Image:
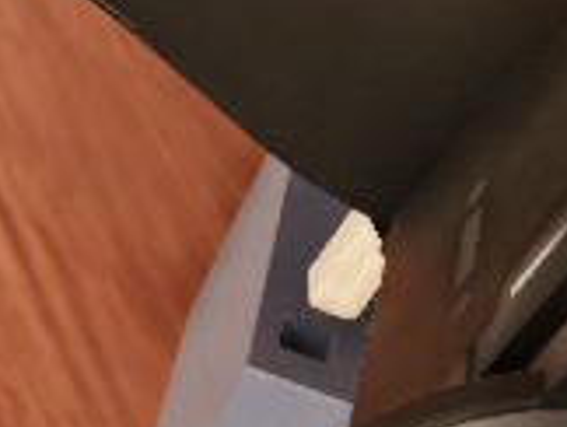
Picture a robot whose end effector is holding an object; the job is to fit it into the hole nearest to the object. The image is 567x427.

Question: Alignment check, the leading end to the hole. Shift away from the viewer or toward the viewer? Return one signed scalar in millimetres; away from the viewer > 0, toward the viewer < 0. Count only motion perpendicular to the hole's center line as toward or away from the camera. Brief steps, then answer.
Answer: Leading end at (329, 298), hole at (310, 337)
Gap along the axis ≈ 3.1 mm
Pushed straight in, it lands at (318, 318)
Its miss has a component of 21.4 px away from the viewer
Scale that way ≈ 5.0 px/mm
Offset = 21.4 / 5.0 = 4.3 mm
Answer: -4.3
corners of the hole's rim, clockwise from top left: (286, 309), (340, 329), (334, 366), (279, 345)
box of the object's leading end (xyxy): [306, 272, 352, 324]
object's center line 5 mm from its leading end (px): (350, 269)
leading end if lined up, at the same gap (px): (320, 317)
